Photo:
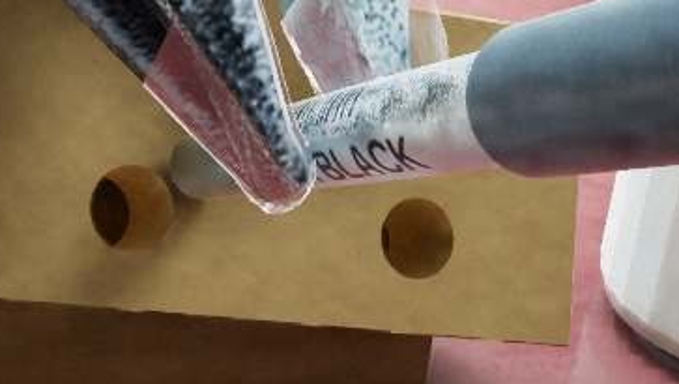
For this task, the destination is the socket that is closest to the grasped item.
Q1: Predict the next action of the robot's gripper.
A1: Move the grasped item 3.9 mm down in the image and 9.2 mm toward the camera. Then slide it straight in.
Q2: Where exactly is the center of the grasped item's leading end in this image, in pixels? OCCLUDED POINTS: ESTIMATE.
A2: (200, 165)
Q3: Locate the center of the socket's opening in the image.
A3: (132, 208)
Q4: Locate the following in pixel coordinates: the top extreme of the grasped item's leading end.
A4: (194, 132)
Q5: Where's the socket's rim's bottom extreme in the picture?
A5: (139, 251)
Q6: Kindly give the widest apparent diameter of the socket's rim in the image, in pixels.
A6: 87 px
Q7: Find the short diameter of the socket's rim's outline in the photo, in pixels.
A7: 83 px
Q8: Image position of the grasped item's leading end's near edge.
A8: (168, 171)
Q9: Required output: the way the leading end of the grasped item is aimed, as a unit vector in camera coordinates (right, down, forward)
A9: [-0.29, 0.06, 0.95]
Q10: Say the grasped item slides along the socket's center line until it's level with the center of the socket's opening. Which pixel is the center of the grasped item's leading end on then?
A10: (194, 167)
